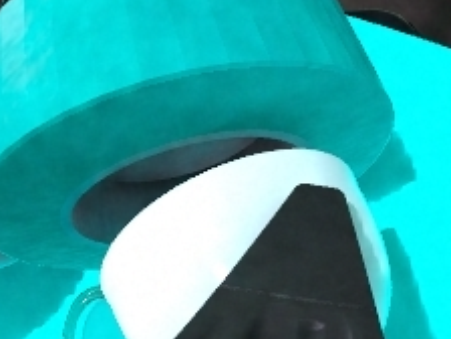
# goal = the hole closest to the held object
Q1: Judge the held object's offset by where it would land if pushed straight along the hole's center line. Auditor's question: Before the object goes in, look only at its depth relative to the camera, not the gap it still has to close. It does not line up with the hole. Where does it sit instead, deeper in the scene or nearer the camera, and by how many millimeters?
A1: Nearer the camera, 15.9 mm

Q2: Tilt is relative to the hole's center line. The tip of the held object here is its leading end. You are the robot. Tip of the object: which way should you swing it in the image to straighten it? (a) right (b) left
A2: a

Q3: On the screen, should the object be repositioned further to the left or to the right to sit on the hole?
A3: It should be repositioned further to the left.

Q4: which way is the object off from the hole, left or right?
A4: right

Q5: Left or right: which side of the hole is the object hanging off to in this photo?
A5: right

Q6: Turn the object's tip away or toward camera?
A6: toward

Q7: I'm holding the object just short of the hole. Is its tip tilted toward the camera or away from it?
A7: Away from the camera.
